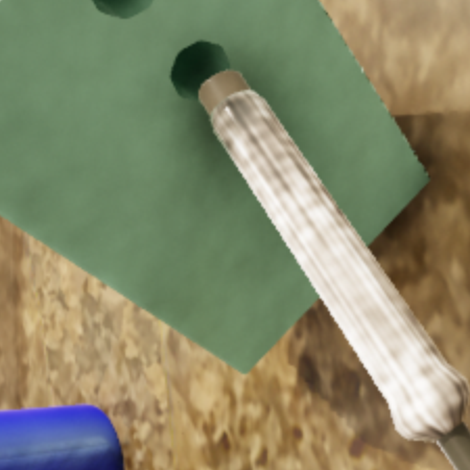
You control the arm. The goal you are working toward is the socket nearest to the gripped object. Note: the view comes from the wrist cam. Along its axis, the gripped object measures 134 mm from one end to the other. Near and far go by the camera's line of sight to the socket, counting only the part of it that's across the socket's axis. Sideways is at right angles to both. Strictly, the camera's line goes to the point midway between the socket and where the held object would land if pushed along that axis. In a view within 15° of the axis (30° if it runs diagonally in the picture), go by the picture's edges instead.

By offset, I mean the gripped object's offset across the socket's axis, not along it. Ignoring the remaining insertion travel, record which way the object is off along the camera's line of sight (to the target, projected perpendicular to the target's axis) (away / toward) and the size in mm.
Away, 1.8 mm
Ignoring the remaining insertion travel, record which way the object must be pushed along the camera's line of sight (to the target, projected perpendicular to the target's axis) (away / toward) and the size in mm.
Toward, 1.8 mm
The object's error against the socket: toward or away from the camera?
Away
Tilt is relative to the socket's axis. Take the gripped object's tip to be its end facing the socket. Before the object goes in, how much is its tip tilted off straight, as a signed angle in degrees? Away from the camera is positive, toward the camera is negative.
-23°
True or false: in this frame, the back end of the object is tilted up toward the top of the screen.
False
